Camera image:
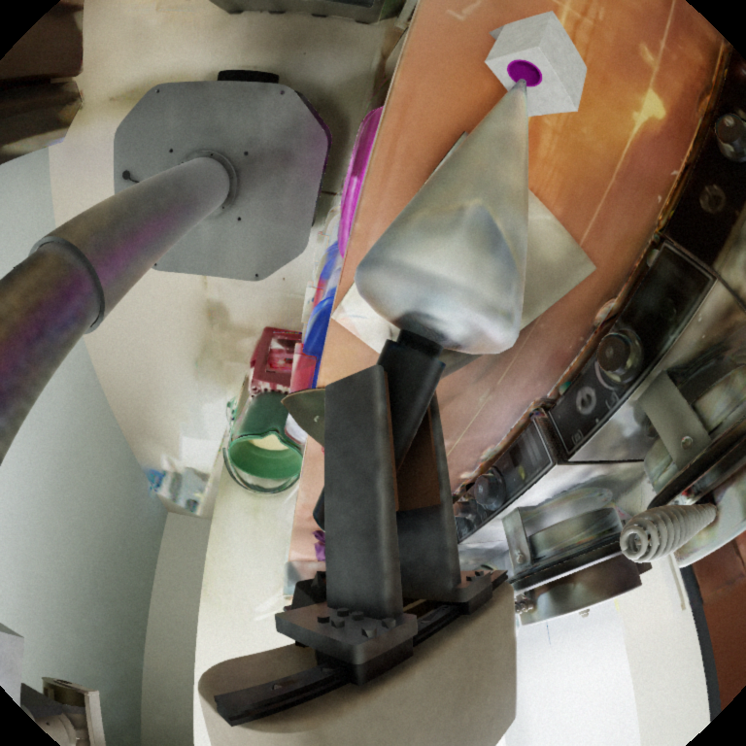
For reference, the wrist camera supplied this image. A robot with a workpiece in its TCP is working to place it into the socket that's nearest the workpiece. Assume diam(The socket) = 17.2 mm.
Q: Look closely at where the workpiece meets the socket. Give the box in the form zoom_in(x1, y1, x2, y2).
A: zoom_in(480, 40, 580, 140)
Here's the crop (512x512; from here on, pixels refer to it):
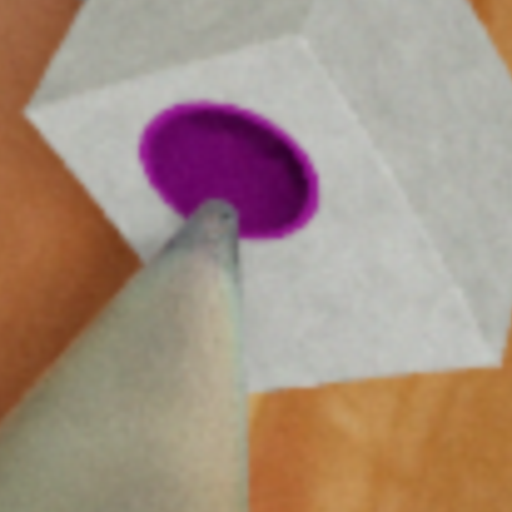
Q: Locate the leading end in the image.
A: (222, 203)
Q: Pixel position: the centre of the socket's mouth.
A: (229, 172)
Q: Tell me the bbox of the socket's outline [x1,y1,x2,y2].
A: [150, 110, 308, 232]
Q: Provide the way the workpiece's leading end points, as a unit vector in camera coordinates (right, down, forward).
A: [0.39, -0.92, -0.06]
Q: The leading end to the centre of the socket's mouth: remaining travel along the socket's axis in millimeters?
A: 3.7 mm
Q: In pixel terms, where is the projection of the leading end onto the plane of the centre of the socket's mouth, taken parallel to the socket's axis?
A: (229, 186)
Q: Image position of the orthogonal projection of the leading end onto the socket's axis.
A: (221, 189)
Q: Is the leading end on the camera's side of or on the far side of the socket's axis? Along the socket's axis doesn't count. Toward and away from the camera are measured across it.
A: Far side
